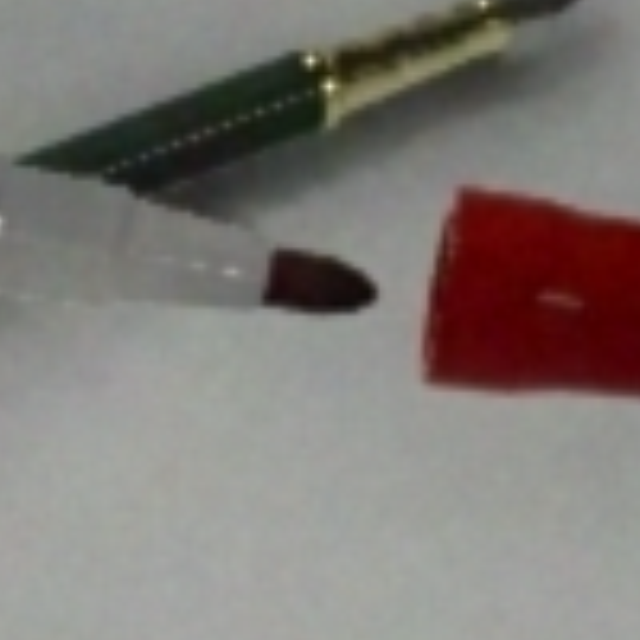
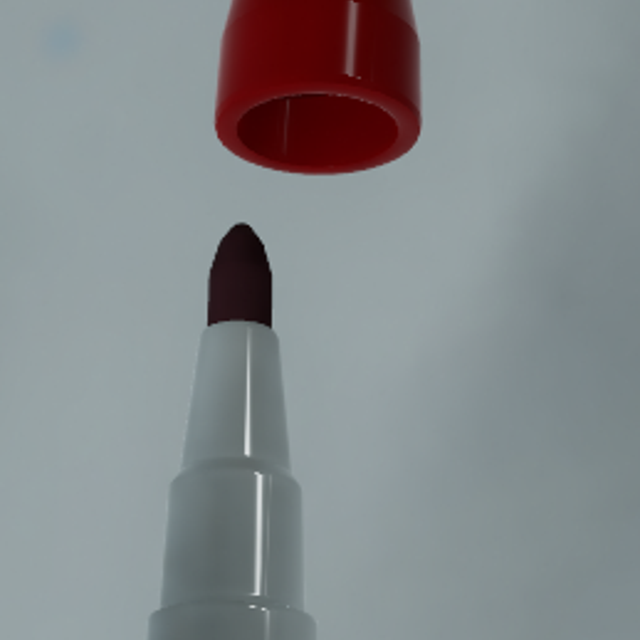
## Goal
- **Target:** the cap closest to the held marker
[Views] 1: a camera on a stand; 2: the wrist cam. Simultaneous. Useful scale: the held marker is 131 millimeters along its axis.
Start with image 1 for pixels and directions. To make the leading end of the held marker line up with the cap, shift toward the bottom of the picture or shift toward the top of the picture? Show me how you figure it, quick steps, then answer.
Leading end at (378, 295), cap at (437, 286)
Gap along the axis ≈ 3.5 mm
Pushed straight in, it lands at (425, 301)
Its miss has a component of 16.1 px toward the bottom of the picture
Scale that way ≈ 14.15 px/mm
Offset = 16.1 / 14.15 = 1.1 mm
Final answer: Up
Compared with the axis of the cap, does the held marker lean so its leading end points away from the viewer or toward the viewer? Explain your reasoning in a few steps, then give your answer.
If it were straight, the held marker would be seen about 88° from end-on
It's seen about 83° from end-on
Its tail end leans 88 - 83 = 5° toward the viewer, so its leading end points away from the viewer
Final answer: Away
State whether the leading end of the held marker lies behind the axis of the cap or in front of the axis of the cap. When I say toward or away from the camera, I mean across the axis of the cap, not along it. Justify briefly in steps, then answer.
Image 1: leading end at (378, 295), cap at (437, 286)
Image 2: leading end at (241, 225), cap at (317, 133)
Let g be the gap along the axis, d the offset away from image 1's camera, and s the offset downward in image 1
s ≈ 1.1 mm
In image 1 it looks 4.1 mm out along the axis: 1.0 g + 0.07 d = 4.1
In image 2 it looks -5.2 mm across the axis (right is positive): -0.65 d + 0.76 s = -5.2
Solving: g = 3.4 mm, d = 9.3 mm
Final answer: Behind
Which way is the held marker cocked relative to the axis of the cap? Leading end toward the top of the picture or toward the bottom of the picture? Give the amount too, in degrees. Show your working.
Leading end at (378, 295)
20 mm back along its center line: (114, 248)
If it were straight, that would be at (114, 261)
The difference has a component of 12.1 px toward the top of the picture
At about 13.32 px/mm, that's 12.1 / 13.32 = 0.9 mm
Its tail end leans asin(0.9 / 20) = 3° that way, so its leading end points toward the bottom of the picture
Final answer: Down, 3°
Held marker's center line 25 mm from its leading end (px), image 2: (233, 561)
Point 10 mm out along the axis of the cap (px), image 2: (312, 275)
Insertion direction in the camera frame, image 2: [0.04, -0.98, 0.19]
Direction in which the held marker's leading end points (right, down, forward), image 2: [0.02, -0.96, 0.28]
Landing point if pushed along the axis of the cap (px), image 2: (243, 180)
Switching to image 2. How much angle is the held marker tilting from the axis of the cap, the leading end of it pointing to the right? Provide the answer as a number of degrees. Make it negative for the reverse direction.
-1
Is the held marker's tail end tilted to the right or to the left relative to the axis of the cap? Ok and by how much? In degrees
Right, 1°
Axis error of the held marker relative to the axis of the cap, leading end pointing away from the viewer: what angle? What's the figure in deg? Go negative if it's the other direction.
6
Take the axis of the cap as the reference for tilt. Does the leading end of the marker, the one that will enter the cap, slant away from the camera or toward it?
away
